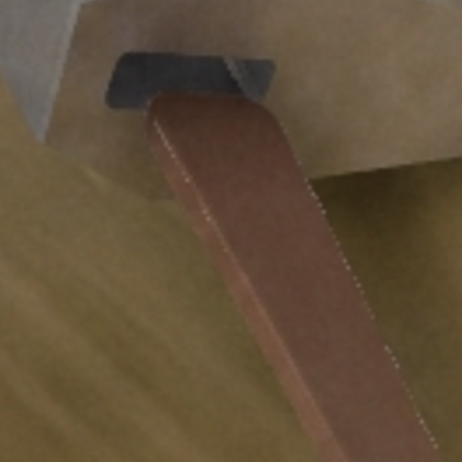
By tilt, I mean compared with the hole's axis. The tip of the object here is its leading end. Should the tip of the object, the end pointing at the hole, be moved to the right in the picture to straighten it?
No

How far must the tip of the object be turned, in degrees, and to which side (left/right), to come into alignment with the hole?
2 degrees, left

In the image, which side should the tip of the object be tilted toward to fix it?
Left

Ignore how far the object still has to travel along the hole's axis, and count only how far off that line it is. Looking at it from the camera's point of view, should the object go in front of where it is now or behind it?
front

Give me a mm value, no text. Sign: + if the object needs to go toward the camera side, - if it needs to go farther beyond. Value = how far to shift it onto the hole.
1

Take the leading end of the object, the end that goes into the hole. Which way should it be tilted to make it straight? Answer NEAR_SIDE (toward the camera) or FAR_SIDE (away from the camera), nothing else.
NEAR_SIDE

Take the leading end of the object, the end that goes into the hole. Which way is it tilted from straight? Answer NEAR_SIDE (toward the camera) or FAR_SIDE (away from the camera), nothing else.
FAR_SIDE
